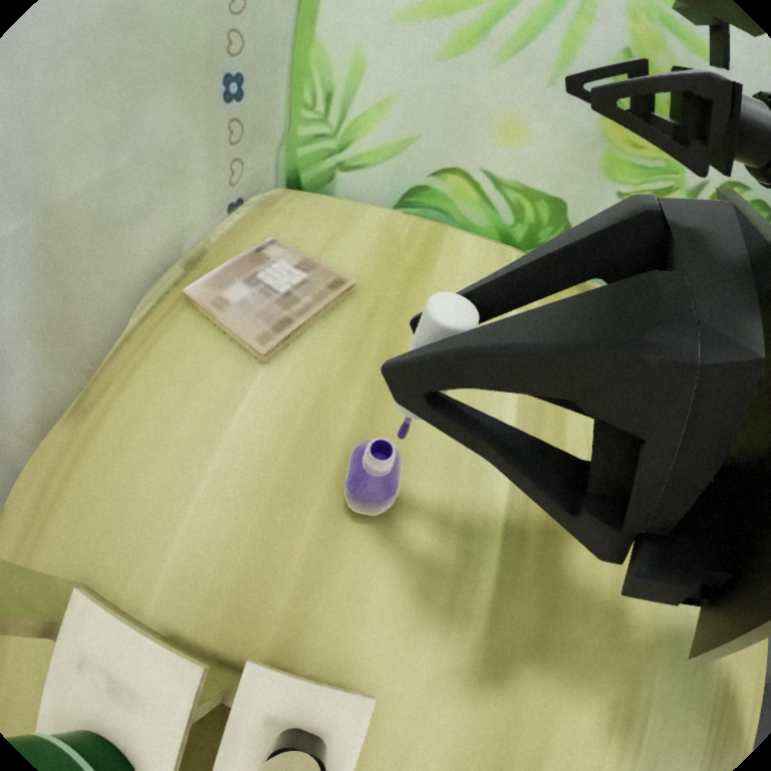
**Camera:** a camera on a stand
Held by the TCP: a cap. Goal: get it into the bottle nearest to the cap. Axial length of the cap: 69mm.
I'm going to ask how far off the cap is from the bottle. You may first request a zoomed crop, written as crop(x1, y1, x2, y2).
crop(350, 370, 460, 480)
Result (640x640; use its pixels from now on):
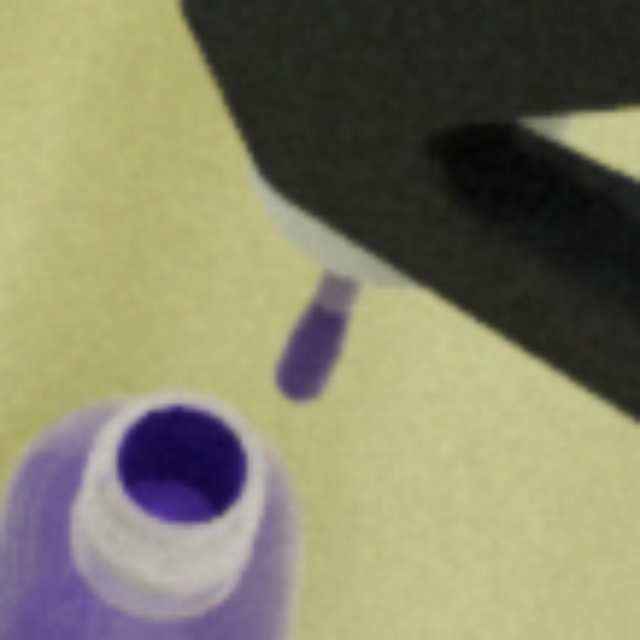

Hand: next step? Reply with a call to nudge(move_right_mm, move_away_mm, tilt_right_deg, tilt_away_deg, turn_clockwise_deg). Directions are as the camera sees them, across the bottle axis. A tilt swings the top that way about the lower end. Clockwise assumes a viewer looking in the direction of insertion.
nudge(-5.7, -5.6, -1, 0, 0)
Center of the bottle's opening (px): x=182, y=463
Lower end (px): x=298, y=384
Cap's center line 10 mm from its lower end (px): x=328, y=313
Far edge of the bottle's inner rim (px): x=202, y=409
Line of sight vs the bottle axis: 26°
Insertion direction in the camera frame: [-0.14, 0.58, 0.81]
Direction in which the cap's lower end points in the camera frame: [-0.16, 0.58, 0.80]
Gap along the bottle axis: 6.0 mm
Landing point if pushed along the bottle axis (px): x=283, y=423
